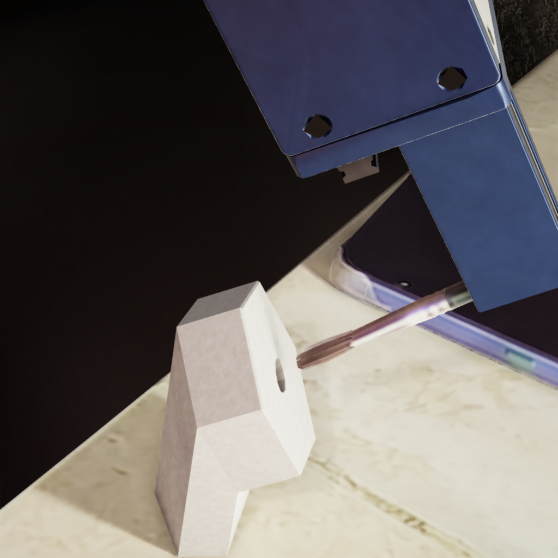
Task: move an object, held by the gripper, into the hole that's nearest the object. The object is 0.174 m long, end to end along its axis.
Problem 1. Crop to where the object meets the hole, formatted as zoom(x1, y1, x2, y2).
zoom(250, 270, 420, 440)
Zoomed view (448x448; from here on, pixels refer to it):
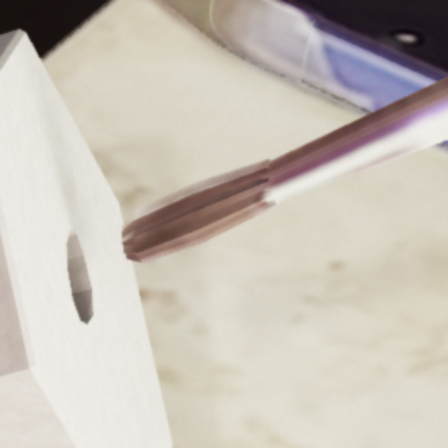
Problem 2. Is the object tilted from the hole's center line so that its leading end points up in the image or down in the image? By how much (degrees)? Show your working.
Leading end at [125, 243]
30 mm back along its center line: [389, 131]
If it were straight, that would be at [406, 160]
The difference has a component of 32.5 px up in the image
At about 10.07 px/mm, that's 32.5 / 10.07 = 3.2 mm
Its rear end leans asin(3.2 / 30) = 6° that way, so its leading end points down in the image
=> Down, 6°
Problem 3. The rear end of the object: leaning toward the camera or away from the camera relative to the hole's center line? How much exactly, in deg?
Toward, 6°
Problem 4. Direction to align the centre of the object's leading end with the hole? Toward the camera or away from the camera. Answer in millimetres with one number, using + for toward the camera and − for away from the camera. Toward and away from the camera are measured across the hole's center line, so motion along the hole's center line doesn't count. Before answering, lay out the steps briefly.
Leading end at [125, 243], hole at [79, 279]
Gap along the axis ≈ 4.8 mm
Pushed straight in, it lands at [81, 255]
Its miss has a component of 8.1 px away from the camera
Scale that way ≈ 2.37 px/mm
Offset = 8.1 / 2.37 = 3.4 mm
=> 3.4
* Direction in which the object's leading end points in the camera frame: [-0.87, 0.38, 0.32]
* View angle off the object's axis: 71°
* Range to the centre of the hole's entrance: 47.9 cm
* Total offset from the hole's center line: 4.1 mm
